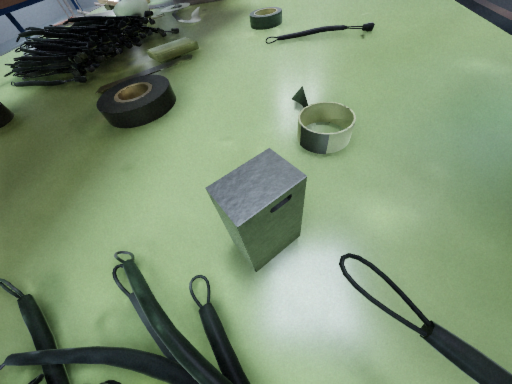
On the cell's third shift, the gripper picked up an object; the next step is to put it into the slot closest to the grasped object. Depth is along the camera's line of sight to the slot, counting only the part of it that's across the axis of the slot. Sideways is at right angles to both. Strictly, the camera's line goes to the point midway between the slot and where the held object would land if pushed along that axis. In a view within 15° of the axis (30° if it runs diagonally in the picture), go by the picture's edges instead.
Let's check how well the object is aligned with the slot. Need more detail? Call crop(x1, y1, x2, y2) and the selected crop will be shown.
crop(230, 134, 480, 384)
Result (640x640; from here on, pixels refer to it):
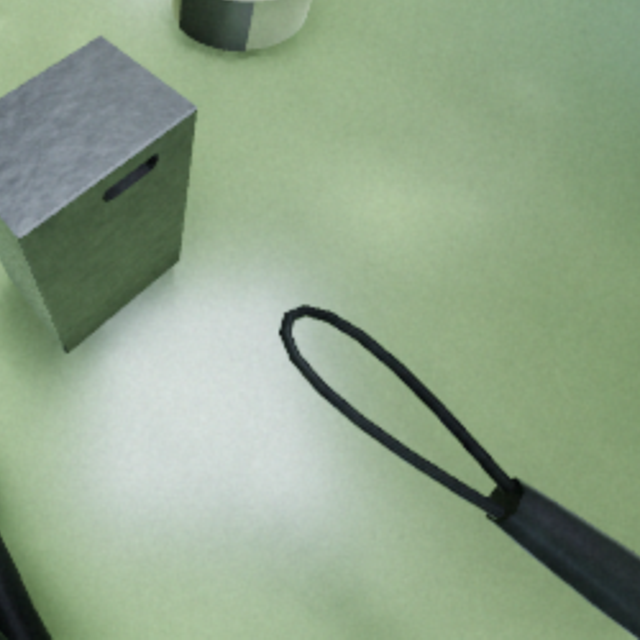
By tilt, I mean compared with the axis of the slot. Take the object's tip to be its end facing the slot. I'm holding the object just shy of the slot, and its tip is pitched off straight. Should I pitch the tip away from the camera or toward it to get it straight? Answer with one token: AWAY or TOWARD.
AWAY
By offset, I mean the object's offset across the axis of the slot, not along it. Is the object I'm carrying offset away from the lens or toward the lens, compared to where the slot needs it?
It's offset toward the lens.
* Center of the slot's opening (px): (131, 179)
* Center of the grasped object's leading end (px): (283, 312)
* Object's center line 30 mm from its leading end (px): (552, 536)
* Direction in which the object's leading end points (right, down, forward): [-0.70, -0.59, 0.40]
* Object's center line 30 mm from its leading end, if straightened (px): (563, 568)
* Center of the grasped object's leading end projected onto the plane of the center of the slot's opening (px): (125, 168)
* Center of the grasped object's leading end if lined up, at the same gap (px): (282, 318)
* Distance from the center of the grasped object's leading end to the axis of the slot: 4.0 mm
